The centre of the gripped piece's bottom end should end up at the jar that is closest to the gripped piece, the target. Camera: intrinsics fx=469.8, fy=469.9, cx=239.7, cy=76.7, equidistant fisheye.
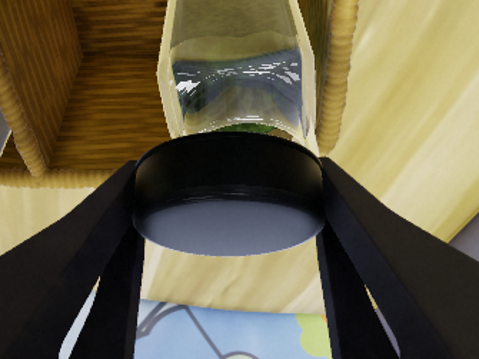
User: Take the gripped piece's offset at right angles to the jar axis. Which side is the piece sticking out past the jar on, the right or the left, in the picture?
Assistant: left
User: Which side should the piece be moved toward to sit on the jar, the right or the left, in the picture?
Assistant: right
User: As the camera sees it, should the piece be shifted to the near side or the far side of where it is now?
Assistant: the far side
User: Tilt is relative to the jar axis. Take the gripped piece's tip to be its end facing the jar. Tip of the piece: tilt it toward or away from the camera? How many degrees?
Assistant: Away, 14.6°
